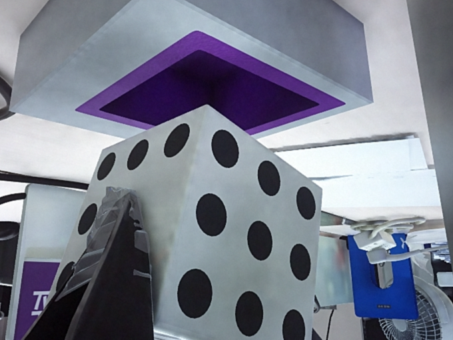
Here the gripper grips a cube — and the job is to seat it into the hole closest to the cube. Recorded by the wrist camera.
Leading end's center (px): [209, 167]
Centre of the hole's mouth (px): [207, 107]
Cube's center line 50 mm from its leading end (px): [175, 316]
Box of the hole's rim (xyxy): [97, 48, 321, 141]
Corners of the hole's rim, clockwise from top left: [97, 109], [198, 48], [321, 104], [212, 141]
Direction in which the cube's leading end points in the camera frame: [0.21, -0.86, 0.46]
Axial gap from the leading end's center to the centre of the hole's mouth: 25.0 mm
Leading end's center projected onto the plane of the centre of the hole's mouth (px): [209, 101]
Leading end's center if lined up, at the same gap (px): [207, 170]
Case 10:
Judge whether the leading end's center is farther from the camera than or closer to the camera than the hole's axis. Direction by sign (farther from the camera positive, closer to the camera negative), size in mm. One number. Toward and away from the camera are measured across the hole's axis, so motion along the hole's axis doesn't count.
-5.2
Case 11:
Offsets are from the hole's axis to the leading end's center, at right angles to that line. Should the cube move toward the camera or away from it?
away
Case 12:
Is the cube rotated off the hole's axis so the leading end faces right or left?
Right
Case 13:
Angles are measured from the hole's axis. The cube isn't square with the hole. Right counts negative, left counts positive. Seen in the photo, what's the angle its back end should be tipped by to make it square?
-12°
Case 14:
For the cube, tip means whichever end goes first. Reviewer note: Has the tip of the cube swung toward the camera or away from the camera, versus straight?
The tip has swung 11° away from the camera.
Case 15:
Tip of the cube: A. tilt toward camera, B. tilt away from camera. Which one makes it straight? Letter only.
A
